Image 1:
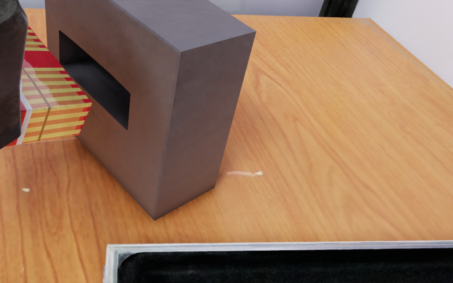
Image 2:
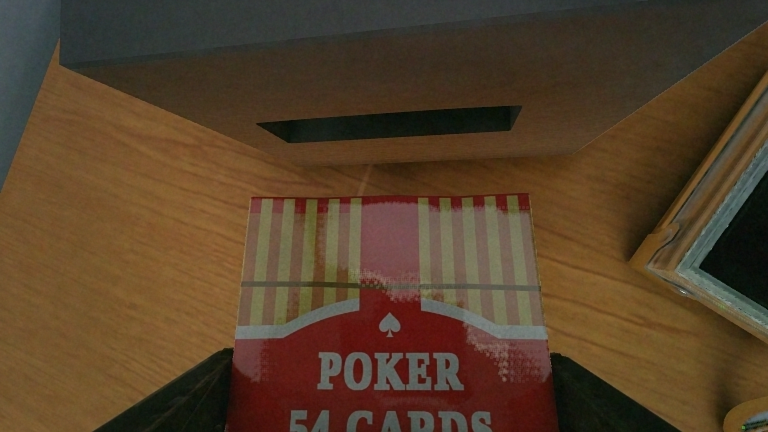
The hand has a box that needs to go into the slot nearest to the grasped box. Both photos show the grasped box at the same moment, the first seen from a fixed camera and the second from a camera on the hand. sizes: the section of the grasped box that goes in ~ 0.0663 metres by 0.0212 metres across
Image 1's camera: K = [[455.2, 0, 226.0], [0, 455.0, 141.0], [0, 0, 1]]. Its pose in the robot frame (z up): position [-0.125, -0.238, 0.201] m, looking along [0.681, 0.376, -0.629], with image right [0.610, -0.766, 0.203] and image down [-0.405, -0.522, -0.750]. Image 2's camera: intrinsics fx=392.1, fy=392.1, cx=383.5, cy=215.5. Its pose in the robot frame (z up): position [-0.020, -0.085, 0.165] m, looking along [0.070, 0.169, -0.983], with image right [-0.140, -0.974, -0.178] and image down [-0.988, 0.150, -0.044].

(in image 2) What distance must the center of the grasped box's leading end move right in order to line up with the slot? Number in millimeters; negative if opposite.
0
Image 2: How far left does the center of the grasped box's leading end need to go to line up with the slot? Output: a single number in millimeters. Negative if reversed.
0
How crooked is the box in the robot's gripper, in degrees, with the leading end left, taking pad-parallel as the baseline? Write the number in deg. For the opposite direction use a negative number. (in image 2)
+0.4
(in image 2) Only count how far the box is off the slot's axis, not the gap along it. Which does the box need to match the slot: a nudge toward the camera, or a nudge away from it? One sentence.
It needs a nudge away from the camera.
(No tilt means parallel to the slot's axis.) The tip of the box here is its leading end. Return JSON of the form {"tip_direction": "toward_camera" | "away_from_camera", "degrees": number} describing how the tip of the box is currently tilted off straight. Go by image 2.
{"tip_direction": "away_from_camera", "degrees": 14.7}
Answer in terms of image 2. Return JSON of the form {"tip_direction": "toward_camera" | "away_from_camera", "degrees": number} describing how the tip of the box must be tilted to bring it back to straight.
{"tip_direction": "toward_camera", "degrees": 14.7}
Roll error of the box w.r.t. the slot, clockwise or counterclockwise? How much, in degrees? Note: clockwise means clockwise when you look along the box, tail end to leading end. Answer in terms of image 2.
Clockwise, 8.8°
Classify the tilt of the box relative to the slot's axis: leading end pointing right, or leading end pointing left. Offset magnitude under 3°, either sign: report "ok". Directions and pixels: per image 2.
ok
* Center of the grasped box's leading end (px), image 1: (52, 75)
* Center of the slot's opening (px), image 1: (91, 77)
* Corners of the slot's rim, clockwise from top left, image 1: (58, 27), (130, 91), (127, 130), (59, 65)
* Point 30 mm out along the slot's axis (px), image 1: (38, 92)
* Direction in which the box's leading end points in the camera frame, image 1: [0.61, -0.15, 0.78]
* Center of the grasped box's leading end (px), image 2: (389, 207)
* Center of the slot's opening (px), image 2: (387, 126)
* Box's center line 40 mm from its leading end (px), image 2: (389, 374)
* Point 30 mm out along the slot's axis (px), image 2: (388, 233)
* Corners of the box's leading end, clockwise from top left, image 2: (247, 194), (532, 191), (507, 217), (273, 219)
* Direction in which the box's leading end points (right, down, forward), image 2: [0.00, -0.95, 0.30]
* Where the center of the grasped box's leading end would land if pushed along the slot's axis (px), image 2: (387, 117)
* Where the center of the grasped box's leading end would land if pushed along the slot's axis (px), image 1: (93, 64)
